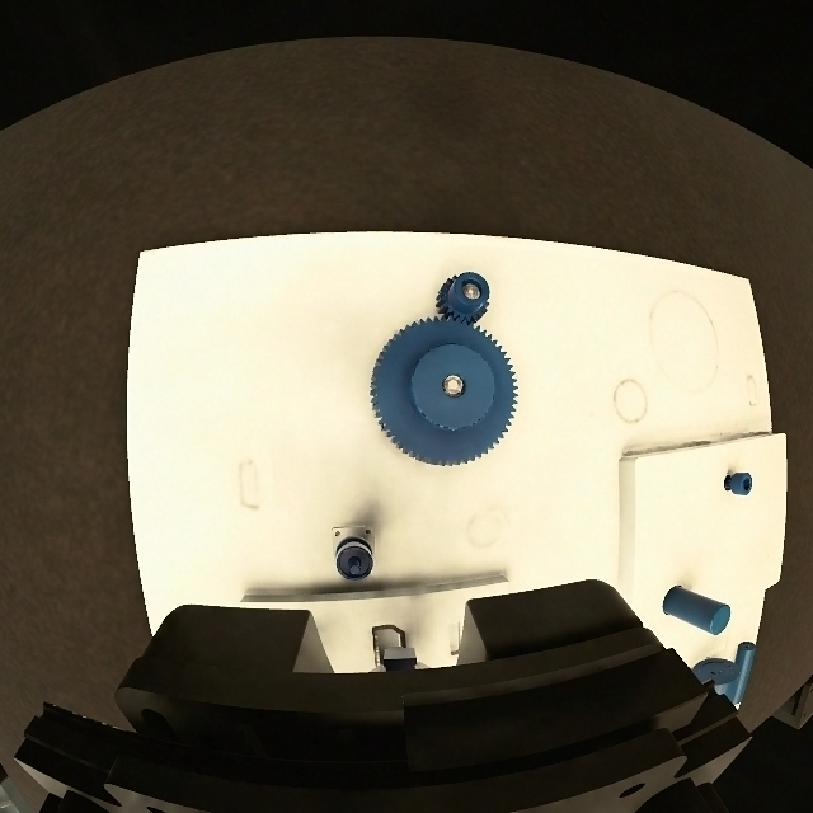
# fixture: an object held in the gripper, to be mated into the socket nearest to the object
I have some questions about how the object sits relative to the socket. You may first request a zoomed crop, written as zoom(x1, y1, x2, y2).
zoom(340, 590, 470, 720)
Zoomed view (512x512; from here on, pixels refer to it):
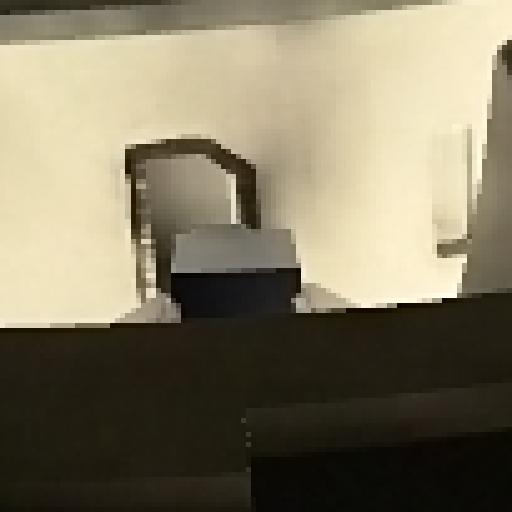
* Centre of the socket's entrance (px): (194, 226)
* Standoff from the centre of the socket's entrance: 0.8 cm
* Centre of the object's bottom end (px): (237, 297)
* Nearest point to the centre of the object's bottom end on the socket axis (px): (202, 259)
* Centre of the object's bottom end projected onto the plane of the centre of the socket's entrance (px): (228, 264)
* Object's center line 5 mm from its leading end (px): (238, 311)
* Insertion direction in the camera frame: [-0.14, 0.09, 0.99]
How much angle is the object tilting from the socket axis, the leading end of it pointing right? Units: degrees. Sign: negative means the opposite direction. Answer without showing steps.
+3
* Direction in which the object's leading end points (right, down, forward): [-0.03, 0.33, 0.94]
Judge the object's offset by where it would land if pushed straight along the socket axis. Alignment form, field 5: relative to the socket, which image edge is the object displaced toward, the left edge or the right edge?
Right edge
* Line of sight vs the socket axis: 29°
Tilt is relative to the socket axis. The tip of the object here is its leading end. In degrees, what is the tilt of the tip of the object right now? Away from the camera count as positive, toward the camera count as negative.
+15°
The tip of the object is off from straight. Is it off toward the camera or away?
away
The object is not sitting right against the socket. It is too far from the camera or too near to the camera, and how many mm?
Too far from the camera, by 6 mm.
